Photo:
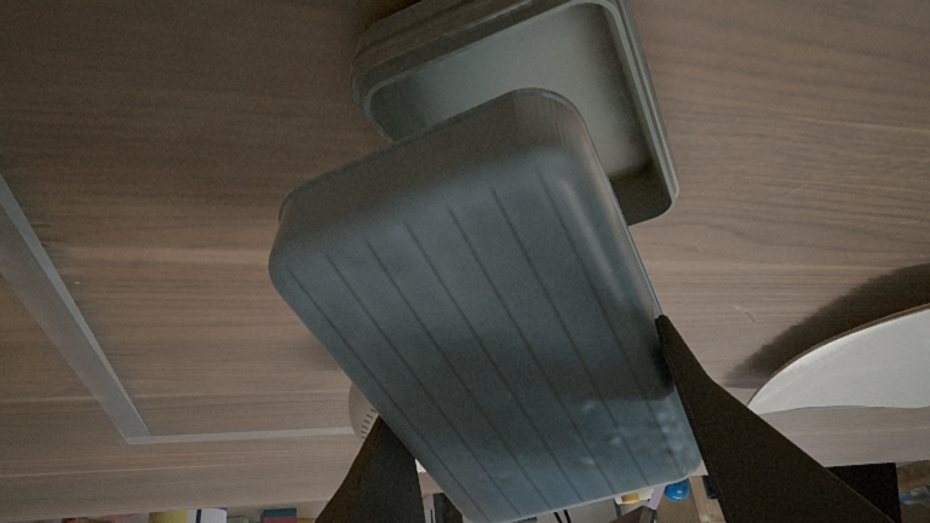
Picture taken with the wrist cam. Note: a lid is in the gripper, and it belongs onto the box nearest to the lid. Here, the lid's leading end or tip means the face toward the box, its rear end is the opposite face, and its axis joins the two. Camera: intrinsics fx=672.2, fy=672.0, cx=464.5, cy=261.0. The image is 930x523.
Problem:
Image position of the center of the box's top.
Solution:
(541,163)
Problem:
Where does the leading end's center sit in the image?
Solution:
(506,319)
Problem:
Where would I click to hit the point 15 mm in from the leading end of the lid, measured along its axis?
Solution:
(507,359)
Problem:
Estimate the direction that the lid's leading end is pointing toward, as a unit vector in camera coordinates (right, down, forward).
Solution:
[0.03, -0.60, 0.80]
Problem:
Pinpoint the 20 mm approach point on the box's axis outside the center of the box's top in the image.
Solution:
(552,214)
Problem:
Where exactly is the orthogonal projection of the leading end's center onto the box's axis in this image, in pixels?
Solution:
(575,322)
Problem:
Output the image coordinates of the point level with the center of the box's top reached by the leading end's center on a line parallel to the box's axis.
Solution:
(480,155)
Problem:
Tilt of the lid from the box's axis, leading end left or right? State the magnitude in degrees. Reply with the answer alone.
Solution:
3.6° right
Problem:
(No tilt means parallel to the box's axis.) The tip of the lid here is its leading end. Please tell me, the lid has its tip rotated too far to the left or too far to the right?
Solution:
Too far to the right.
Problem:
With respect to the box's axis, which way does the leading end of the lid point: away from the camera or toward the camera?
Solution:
away
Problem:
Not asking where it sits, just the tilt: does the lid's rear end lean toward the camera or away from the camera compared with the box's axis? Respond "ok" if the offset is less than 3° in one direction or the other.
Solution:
toward
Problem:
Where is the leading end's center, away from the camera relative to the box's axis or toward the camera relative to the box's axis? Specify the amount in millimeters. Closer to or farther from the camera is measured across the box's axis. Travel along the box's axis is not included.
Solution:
10.2 mm toward
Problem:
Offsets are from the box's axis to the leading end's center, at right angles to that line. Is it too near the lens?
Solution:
Yes
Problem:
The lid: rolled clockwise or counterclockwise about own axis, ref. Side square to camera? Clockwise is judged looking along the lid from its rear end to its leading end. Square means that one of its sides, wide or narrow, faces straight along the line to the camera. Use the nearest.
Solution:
counterclockwise
